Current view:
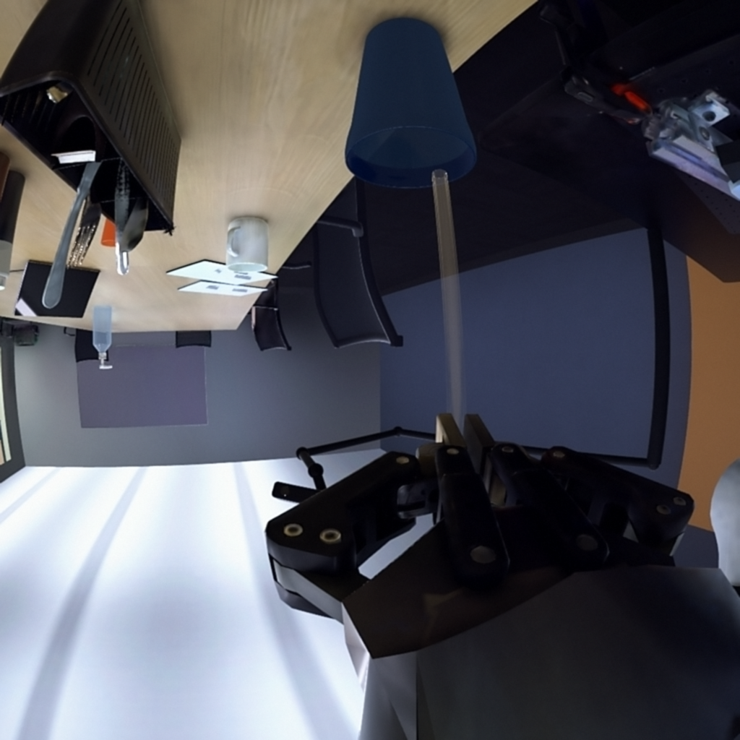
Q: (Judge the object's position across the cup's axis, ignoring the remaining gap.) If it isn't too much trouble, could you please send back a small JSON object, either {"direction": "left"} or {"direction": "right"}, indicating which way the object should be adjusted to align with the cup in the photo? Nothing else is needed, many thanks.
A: {"direction": "left"}
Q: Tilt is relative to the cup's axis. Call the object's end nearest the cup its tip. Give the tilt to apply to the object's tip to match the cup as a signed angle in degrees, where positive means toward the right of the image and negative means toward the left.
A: +2°
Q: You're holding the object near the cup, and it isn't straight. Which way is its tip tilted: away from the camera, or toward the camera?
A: away
